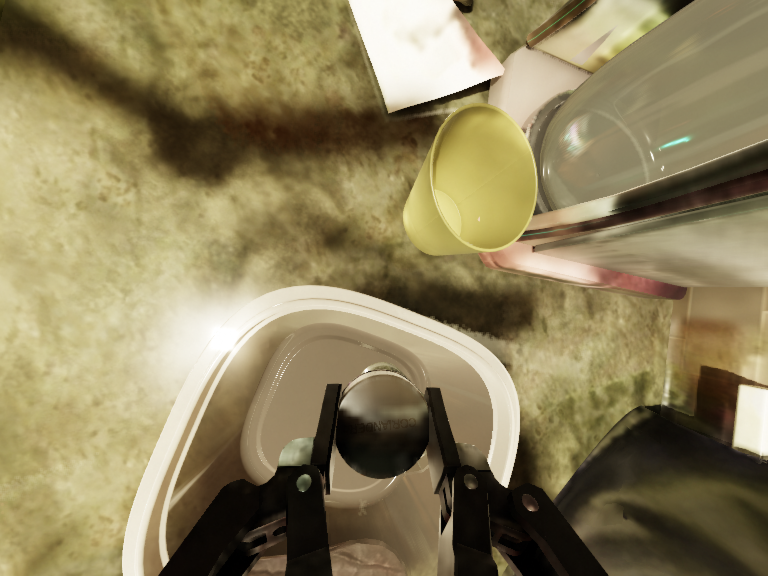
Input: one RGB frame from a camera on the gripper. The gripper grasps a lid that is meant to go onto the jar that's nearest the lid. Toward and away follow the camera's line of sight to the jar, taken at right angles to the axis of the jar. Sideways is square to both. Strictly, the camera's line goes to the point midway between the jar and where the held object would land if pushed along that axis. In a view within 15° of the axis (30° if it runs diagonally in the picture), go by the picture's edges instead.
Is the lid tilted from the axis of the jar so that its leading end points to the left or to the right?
Right
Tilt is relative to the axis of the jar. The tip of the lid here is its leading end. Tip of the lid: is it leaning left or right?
Right.
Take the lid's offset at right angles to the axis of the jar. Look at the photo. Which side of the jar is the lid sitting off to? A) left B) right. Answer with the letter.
A
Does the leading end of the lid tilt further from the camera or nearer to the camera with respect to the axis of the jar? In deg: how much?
12° further
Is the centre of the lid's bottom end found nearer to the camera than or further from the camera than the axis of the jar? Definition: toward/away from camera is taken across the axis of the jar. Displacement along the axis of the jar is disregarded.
Nearer
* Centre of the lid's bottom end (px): (380, 415)
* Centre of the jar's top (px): (412, 439)
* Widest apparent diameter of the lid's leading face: 97 px
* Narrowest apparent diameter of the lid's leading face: 90 px
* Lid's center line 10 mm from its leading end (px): (382, 422)
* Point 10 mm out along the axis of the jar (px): (419, 450)
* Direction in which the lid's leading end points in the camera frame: [-0.08, 0.17, 0.98]
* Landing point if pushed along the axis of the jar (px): (377, 409)
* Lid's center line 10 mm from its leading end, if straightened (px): (385, 425)
